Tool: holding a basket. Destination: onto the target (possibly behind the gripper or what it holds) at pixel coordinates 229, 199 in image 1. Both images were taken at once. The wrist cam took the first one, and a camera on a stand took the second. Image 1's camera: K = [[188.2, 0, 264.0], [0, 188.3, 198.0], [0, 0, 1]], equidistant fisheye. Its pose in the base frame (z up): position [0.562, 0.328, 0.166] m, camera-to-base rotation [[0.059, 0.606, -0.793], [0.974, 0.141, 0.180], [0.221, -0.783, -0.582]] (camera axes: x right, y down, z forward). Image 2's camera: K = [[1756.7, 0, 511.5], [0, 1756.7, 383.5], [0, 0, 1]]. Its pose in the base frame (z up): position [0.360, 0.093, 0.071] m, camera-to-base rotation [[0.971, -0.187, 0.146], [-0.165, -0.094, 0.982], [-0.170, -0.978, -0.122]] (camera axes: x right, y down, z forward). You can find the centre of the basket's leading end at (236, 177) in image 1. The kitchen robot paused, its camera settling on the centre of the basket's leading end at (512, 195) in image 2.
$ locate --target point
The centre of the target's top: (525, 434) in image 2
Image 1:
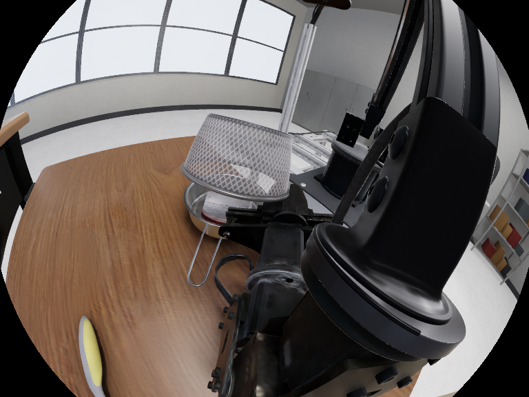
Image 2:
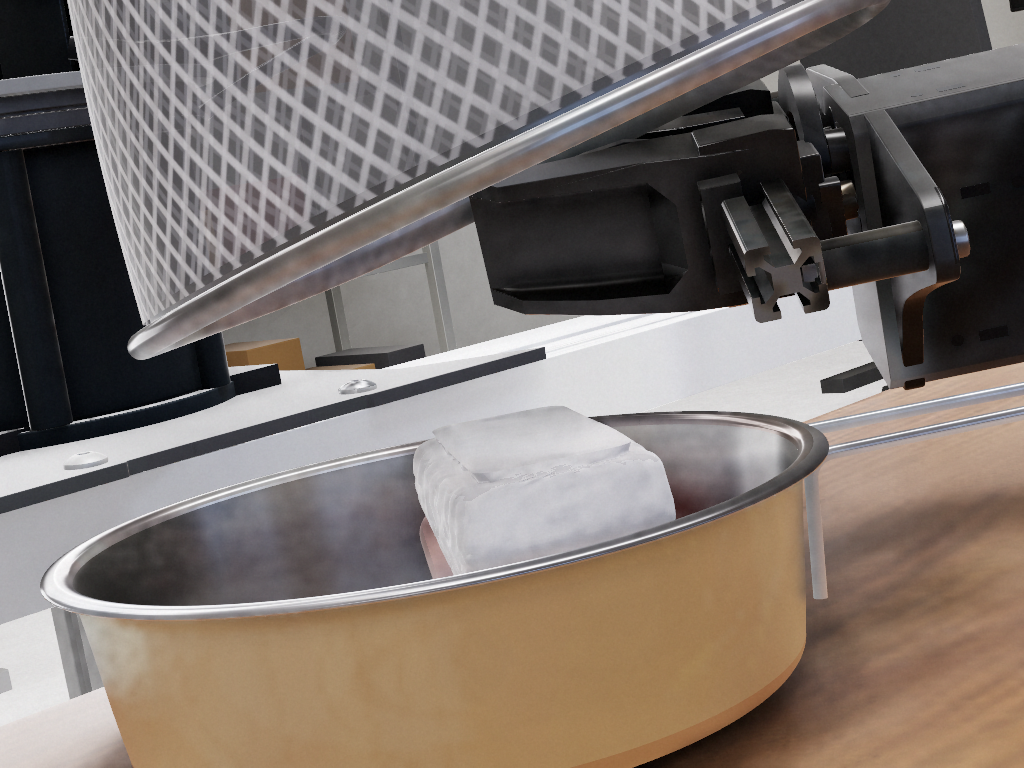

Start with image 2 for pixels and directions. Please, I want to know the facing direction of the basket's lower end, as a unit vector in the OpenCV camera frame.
[0.43, 0.90, 0.07]

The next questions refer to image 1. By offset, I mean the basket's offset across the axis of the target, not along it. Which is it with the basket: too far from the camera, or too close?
Too close to the camera, 4.5 mm.

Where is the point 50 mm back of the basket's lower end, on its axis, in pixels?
(249, 129)

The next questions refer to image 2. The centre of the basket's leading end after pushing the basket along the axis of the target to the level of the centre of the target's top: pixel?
(551, 424)

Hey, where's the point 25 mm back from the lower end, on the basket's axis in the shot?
(433, 27)

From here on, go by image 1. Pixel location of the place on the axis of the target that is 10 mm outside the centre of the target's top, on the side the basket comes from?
(230, 192)

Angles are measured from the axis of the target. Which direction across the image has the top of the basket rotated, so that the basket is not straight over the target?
Right

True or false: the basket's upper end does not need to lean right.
true

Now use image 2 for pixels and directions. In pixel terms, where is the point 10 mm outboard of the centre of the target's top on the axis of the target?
(512, 362)

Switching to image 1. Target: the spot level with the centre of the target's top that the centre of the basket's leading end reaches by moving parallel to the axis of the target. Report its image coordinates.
(232, 202)

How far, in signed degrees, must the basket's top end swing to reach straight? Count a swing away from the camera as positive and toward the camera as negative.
-15°

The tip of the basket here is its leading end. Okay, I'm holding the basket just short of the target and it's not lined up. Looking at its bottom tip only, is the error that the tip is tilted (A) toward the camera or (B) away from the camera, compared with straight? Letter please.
A

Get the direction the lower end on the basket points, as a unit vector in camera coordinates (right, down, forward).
[-0.28, 0.90, 0.34]
